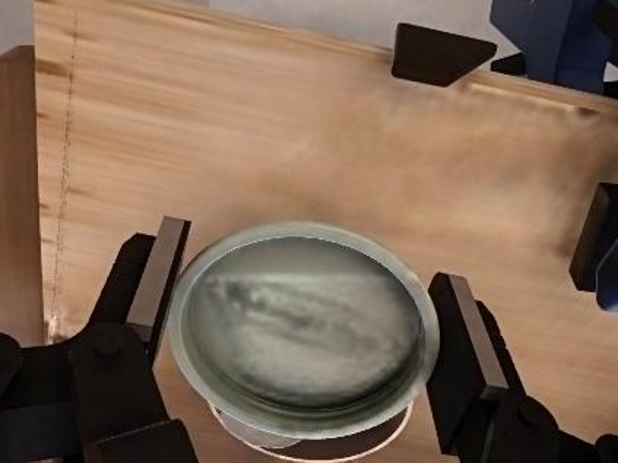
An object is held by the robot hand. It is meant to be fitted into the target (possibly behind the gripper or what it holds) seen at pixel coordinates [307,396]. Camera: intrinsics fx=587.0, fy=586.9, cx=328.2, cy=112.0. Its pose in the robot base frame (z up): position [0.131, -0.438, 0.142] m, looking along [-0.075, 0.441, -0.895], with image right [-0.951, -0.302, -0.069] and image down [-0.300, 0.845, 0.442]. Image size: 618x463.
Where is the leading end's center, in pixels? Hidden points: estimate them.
[304, 317]
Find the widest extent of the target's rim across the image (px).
201 px
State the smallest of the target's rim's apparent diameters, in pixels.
136 px
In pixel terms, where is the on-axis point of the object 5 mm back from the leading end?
[302, 331]
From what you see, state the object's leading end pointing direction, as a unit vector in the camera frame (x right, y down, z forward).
[0.06, -0.38, 0.92]
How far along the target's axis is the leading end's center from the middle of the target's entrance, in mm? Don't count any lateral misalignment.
8.2 mm
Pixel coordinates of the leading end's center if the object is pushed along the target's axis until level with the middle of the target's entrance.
[308, 293]
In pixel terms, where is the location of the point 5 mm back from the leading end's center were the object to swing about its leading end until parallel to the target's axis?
[302, 332]
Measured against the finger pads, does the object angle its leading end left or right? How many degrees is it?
right, 6 degrees
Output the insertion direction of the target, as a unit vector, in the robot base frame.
[0.00, 0.00, -1.00]
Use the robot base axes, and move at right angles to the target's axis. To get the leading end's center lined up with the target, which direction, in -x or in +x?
-x
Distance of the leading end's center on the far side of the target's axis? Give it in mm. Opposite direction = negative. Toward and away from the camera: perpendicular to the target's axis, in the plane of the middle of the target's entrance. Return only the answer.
-40.0
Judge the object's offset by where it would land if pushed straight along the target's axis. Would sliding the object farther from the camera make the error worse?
No
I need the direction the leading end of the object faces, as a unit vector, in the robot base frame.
[-0.01, 0.07, -1.00]
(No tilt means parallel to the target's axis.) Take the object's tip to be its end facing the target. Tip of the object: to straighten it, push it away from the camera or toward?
Toward
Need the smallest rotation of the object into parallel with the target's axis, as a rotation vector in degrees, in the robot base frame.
[-4, -1, 0]
